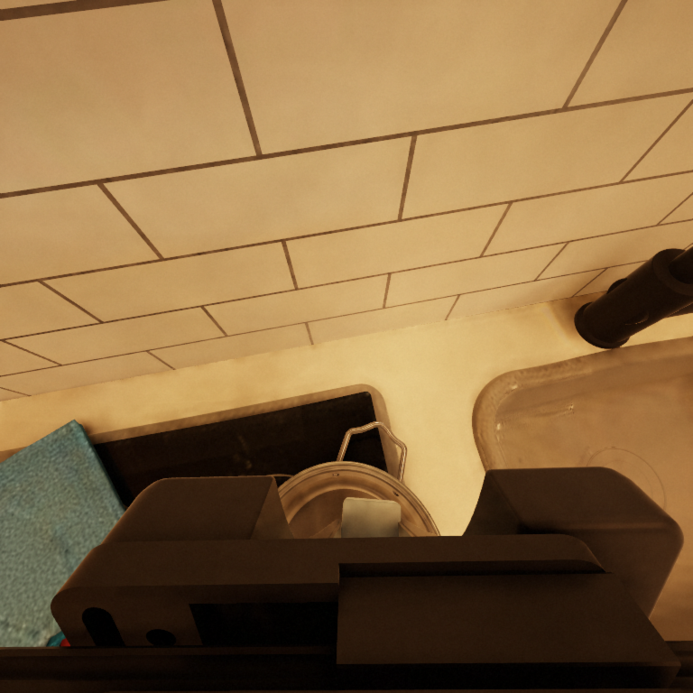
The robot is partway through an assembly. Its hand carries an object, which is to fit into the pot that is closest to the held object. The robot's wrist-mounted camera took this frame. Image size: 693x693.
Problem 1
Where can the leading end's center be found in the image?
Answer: [369, 526]
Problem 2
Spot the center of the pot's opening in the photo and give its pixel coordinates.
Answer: [343, 577]
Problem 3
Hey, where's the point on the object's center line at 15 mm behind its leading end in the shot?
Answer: [370, 531]
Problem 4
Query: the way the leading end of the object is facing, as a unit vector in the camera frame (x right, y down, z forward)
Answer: [0.04, 0.37, 0.93]
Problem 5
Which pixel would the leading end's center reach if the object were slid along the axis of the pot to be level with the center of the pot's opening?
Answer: [368, 525]
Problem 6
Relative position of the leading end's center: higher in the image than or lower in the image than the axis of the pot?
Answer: Higher
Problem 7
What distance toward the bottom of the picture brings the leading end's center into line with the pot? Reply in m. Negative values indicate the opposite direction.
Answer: 0.0214
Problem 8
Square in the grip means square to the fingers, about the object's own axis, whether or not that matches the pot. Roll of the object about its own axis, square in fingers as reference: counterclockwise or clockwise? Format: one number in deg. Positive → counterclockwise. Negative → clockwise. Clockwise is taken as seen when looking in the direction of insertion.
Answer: -5
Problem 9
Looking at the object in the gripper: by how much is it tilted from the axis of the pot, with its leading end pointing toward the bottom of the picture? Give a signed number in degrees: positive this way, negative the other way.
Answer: -1
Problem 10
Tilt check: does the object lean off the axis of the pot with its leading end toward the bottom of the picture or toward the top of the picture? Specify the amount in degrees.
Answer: 1° up
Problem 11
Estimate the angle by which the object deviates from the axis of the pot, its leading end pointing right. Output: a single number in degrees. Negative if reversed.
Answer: 1
